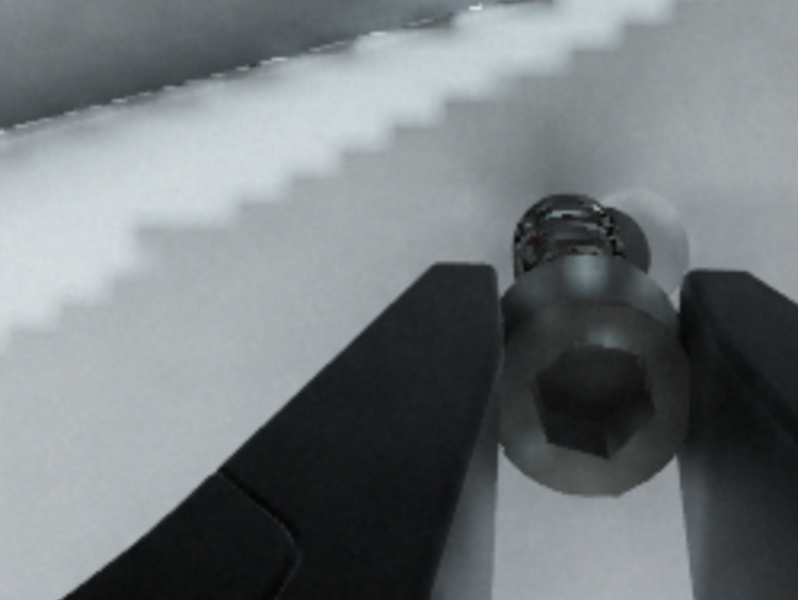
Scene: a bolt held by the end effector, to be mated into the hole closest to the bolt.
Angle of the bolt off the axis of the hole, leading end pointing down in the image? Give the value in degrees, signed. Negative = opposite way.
-22
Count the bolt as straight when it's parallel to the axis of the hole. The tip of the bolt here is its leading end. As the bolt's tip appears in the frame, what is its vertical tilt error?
Tip tilted up
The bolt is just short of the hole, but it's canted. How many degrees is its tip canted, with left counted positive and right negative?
-6°
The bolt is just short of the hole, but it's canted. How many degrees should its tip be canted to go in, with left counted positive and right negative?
+6°
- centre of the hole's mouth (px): [633, 247]
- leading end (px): [565, 243]
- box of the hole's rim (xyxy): [579, 191, 687, 305]
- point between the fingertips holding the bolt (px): [566, 346]
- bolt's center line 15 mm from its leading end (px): [578, 316]
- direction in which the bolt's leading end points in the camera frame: [-0.03, -0.14, 0.99]
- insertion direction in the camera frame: [-0.14, 0.25, 0.96]
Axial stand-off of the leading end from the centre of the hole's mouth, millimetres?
Unclear from nearly end-on: about 0 to 9 mm. A look from the side would settle it.
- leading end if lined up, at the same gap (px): [650, 243]
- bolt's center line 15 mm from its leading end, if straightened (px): [603, 229]
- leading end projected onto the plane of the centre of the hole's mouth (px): [552, 247]
